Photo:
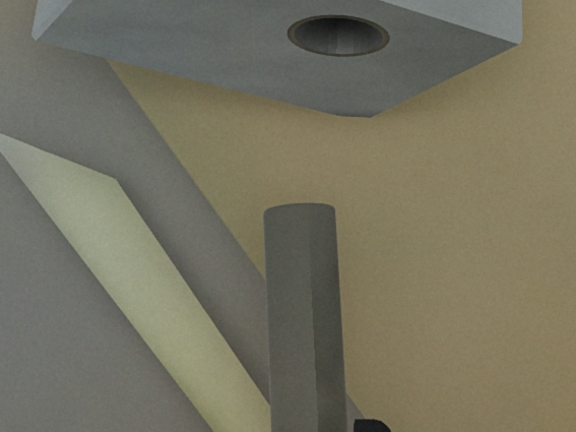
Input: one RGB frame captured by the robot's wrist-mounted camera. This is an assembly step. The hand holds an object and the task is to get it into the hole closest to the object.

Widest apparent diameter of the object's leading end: 72 px
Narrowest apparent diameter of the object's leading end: 13 px
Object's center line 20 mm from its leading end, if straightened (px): (286, 397)
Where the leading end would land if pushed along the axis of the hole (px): (310, 36)
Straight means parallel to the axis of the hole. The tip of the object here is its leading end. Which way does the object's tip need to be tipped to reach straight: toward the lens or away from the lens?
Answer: Away from the lens, by 5°.
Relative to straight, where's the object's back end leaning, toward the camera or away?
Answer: It's leaning away from the camera.
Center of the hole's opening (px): (338, 36)
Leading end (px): (299, 208)
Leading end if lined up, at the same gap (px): (328, 209)
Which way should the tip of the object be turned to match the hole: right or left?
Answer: Right
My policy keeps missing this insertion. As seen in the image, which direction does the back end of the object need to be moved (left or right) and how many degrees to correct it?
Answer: Left, 6 degrees
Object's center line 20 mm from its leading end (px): (308, 398)
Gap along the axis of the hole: 21.0 mm
